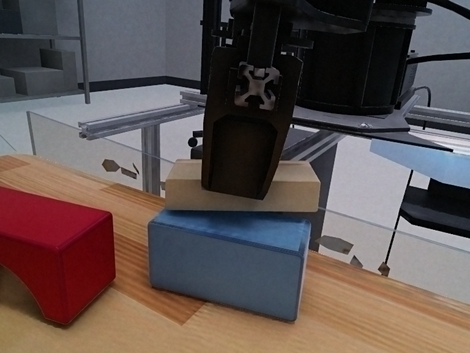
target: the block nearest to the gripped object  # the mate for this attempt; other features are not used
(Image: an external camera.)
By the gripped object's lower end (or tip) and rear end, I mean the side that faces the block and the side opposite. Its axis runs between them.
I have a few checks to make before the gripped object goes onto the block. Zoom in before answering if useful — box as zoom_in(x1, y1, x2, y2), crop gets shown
zoom_in(90, 70, 360, 340)
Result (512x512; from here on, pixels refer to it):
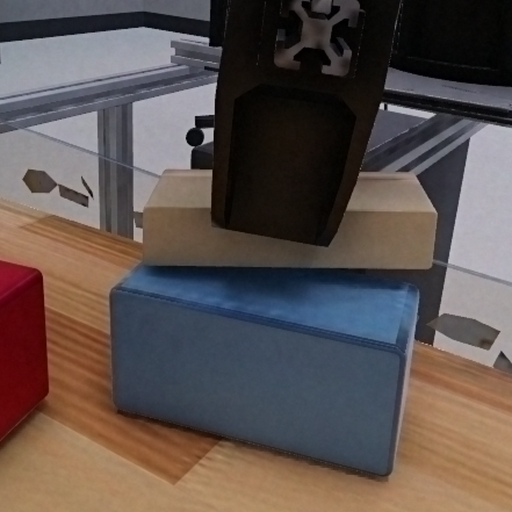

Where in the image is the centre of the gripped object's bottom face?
(286, 243)

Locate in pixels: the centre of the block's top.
(269, 285)

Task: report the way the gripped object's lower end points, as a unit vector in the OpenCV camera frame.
[-0.01, 0.94, 0.35]

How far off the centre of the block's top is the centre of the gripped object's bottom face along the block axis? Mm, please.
3.5 mm

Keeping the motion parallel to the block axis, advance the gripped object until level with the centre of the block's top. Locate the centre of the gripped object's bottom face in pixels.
(285, 257)

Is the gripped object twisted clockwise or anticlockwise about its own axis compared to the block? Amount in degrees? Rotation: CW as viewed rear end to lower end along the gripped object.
Anticlockwise, 15.6 degrees

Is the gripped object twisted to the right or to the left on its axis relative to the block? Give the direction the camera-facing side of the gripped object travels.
Right

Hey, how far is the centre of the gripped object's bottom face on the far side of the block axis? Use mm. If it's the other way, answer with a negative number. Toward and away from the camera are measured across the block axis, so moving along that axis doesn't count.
13.5

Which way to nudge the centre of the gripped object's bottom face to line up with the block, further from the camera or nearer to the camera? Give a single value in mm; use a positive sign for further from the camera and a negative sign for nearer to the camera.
-13.5

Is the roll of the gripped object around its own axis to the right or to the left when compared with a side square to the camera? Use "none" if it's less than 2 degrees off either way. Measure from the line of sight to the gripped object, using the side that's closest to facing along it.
none

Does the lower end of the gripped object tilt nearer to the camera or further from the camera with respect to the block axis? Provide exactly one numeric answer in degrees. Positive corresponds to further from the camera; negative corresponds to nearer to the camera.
-1.0

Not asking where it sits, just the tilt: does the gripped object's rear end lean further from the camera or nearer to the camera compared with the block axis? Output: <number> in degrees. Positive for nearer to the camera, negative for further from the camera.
-1.0
